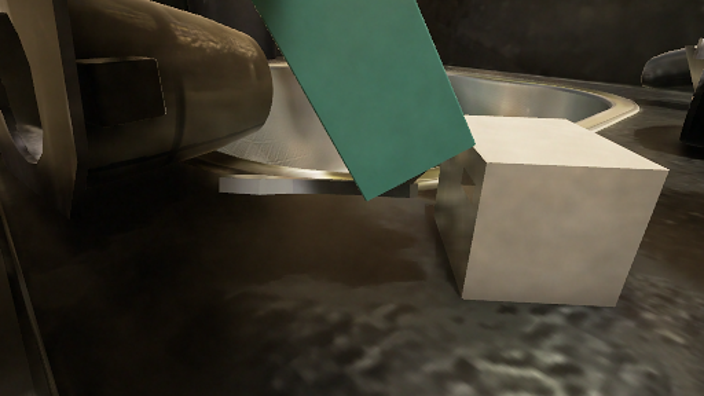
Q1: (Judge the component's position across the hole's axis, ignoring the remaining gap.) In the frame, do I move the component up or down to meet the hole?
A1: up
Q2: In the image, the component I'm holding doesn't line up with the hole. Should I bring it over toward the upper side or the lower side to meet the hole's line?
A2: upper
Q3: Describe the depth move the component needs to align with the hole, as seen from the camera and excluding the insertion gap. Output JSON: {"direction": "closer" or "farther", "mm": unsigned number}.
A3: {"direction": "farther", "mm": 5.6}
